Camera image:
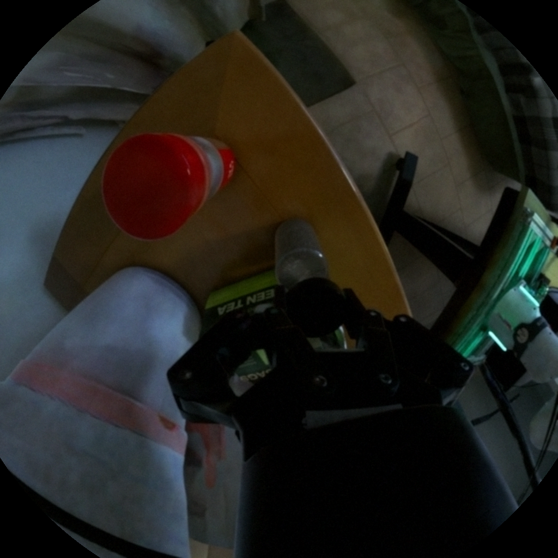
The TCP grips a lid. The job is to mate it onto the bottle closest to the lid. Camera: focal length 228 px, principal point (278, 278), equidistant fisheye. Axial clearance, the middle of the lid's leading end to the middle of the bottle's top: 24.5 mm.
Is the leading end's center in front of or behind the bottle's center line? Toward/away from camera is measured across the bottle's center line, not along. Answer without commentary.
Behind

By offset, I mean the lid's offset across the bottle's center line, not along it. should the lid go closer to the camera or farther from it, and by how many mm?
closer to the camera, 11.7 mm

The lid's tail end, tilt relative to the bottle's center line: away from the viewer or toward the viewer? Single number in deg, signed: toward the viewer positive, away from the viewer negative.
4

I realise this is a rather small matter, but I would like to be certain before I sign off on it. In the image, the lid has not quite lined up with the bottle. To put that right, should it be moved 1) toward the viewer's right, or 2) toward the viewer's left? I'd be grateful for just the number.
2

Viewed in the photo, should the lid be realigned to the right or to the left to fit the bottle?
Left
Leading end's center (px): (314, 304)
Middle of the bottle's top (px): (302, 274)
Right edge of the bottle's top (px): (326, 269)
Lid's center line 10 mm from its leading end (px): (316, 312)
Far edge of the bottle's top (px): (306, 292)
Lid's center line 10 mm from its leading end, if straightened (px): (316, 313)
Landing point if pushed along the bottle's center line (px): (309, 285)
